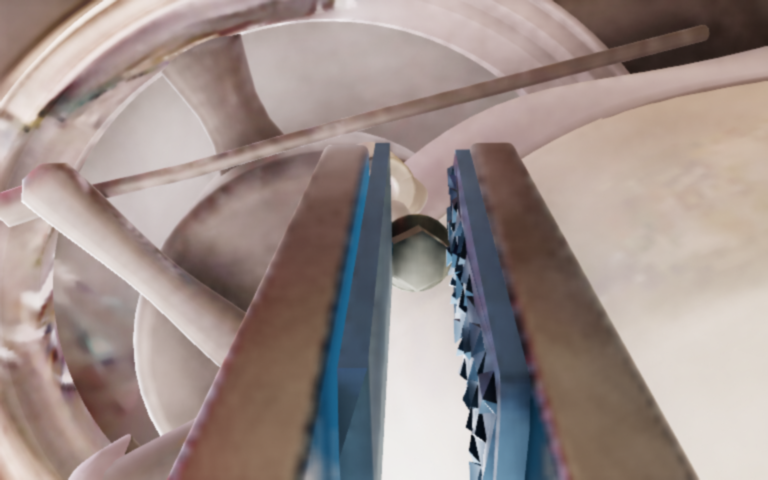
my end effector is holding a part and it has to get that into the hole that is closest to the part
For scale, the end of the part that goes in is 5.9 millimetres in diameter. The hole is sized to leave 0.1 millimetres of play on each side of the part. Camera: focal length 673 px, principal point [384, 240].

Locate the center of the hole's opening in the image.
[381, 190]

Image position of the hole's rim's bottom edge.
[381, 205]

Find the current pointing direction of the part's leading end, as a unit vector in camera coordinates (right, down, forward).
[-0.08, -0.21, 0.97]

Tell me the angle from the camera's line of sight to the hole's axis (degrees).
12°

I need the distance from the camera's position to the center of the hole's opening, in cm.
14.6 cm

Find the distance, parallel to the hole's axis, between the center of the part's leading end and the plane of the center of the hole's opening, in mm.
Hard to tell when looking along the axis: probably 4 to 19 mm. A side view would help.

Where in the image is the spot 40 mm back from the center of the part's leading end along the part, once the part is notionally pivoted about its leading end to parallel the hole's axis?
[430, 273]

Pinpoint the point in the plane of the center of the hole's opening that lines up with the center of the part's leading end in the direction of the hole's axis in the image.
[386, 203]

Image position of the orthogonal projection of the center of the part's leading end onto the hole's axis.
[388, 200]

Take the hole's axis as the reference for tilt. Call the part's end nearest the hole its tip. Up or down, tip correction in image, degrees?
Up 2°

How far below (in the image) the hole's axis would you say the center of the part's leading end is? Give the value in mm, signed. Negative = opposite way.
2.9

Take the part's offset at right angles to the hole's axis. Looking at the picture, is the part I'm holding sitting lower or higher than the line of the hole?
lower

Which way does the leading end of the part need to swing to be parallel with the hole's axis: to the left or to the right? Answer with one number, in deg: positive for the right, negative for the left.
-2

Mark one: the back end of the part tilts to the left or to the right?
left

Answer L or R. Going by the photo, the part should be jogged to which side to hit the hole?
L
